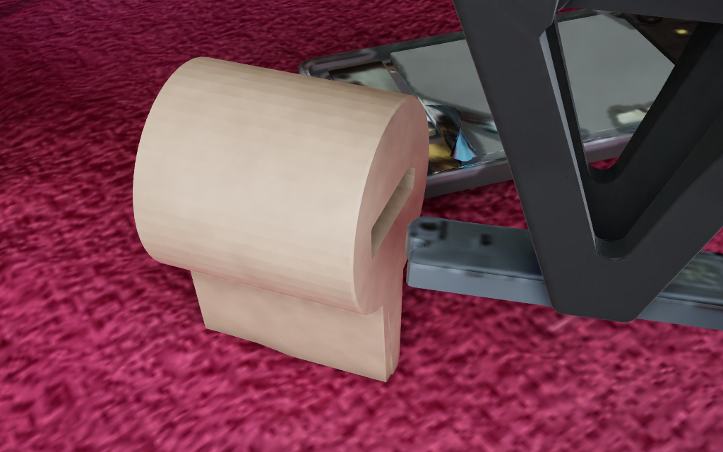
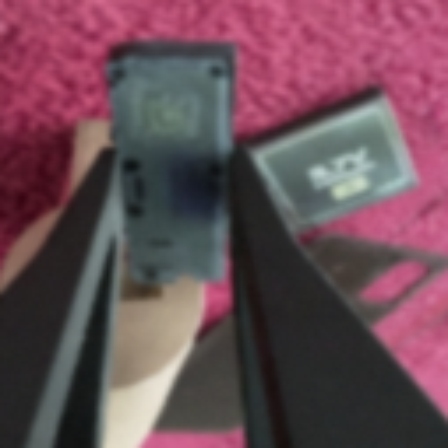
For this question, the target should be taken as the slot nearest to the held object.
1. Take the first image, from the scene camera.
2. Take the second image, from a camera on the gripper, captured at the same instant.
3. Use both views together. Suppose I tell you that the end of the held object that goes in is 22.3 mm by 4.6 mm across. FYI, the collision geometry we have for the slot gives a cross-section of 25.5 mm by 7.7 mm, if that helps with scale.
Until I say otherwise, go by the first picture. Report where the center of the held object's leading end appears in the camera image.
(404, 247)
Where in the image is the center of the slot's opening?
(394, 206)
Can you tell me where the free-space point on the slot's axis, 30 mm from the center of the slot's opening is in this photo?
(539, 238)
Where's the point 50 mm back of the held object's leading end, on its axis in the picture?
(672, 281)
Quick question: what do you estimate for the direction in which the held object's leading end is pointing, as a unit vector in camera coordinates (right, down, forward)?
[-0.99, -0.13, 0.08]
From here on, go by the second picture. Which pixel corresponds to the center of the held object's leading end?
(178, 276)
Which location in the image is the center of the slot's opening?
(104, 285)
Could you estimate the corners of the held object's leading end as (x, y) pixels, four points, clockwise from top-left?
(137, 266), (220, 268), (219, 287), (134, 285)
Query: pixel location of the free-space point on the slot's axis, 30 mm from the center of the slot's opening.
(128, 205)
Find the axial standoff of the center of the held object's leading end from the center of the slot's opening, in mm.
7 mm
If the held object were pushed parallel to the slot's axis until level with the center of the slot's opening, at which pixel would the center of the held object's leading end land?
(171, 294)
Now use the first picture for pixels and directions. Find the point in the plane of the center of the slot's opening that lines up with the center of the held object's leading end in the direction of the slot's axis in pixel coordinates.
(367, 239)
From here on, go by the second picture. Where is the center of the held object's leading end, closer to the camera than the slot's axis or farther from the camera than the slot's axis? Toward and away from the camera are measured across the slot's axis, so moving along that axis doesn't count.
farther
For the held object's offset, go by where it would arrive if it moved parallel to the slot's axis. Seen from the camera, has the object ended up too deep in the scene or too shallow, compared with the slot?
Too deep
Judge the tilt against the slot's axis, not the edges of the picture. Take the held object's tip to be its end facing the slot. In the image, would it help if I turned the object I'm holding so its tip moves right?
No
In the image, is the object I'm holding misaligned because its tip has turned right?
Yes
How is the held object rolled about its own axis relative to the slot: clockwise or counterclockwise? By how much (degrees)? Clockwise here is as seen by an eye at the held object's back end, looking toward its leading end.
clockwise, 14°
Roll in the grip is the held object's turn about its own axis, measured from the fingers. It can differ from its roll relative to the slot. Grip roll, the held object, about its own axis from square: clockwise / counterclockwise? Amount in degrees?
clockwise, 5°
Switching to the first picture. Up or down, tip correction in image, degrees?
Up 6°
